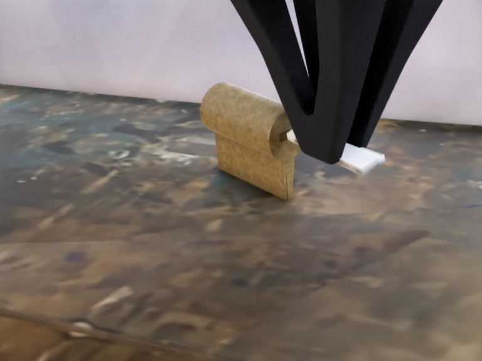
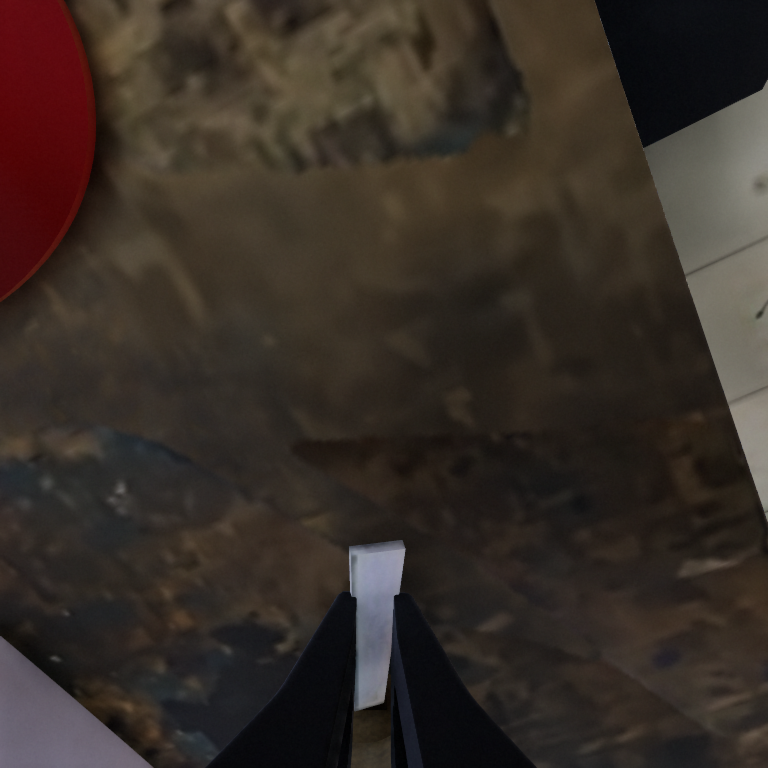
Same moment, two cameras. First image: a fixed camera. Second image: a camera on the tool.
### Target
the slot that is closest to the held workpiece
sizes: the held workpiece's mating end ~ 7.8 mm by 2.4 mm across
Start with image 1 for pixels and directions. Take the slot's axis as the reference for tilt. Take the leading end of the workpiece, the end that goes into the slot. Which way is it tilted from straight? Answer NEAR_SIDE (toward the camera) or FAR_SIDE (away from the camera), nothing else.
FAR_SIDE

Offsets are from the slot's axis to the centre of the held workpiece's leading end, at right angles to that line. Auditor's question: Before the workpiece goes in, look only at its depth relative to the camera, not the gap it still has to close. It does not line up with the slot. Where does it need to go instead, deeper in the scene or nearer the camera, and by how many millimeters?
Deeper in the scene, 1.3 mm

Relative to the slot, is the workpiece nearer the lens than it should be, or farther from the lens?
Nearer

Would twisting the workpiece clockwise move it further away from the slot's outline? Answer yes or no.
No

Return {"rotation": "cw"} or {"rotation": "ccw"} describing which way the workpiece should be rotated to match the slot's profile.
{"rotation": "cw"}

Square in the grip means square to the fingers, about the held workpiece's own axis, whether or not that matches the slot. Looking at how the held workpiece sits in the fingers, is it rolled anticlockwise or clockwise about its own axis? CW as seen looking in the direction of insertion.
Anticlockwise

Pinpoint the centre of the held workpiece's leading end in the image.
(291, 131)

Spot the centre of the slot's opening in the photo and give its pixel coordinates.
(289, 134)

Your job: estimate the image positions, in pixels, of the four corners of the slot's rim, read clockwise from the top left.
(279, 133), (299, 126), (299, 135), (279, 142)

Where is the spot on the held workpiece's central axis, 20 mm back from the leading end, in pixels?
(333, 148)

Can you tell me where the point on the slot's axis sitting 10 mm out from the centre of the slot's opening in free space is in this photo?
(311, 143)

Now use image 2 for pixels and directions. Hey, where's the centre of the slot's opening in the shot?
(365, 703)

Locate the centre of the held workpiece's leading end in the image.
(368, 704)

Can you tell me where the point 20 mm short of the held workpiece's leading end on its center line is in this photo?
(372, 626)

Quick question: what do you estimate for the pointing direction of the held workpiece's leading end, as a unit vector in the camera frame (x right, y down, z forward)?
[-0.05, 0.92, 0.38]

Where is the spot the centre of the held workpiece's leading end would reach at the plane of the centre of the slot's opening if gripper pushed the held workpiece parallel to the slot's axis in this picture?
(368, 710)

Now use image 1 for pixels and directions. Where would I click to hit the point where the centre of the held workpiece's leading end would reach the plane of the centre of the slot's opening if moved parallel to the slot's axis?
(288, 130)
